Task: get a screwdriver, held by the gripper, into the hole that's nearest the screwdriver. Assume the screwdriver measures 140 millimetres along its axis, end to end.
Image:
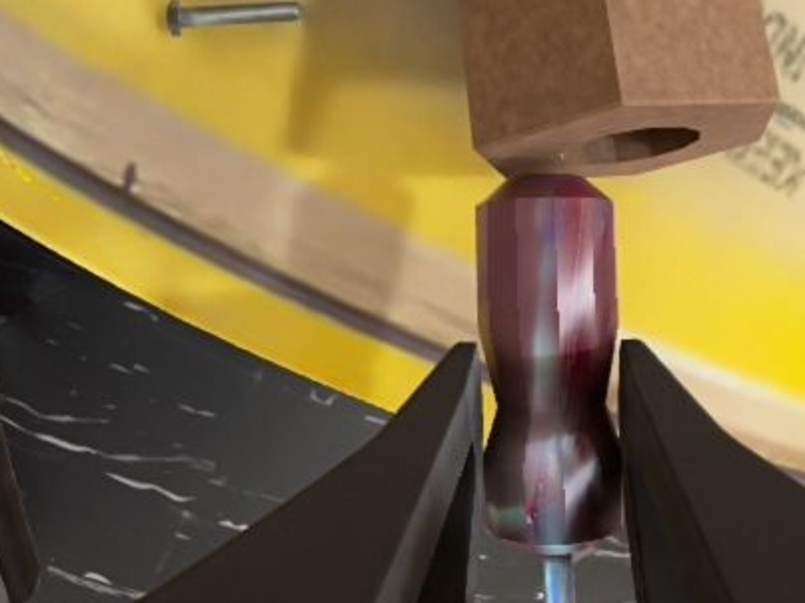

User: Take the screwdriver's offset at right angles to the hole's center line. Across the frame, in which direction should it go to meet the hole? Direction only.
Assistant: right
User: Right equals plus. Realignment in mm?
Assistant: 13.5 mm
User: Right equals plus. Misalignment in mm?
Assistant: -13.5 mm
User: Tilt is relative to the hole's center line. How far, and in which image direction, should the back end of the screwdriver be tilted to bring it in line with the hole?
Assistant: 5.8° to the right
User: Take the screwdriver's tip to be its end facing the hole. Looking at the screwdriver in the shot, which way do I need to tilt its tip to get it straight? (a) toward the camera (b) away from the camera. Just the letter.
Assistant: b
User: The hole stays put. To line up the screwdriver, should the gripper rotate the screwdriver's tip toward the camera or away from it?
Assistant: Rotate the tip 2.2° away from the camera.
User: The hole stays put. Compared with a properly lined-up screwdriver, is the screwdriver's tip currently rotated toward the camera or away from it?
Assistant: The tip is rotated 2.2° toward the camera.
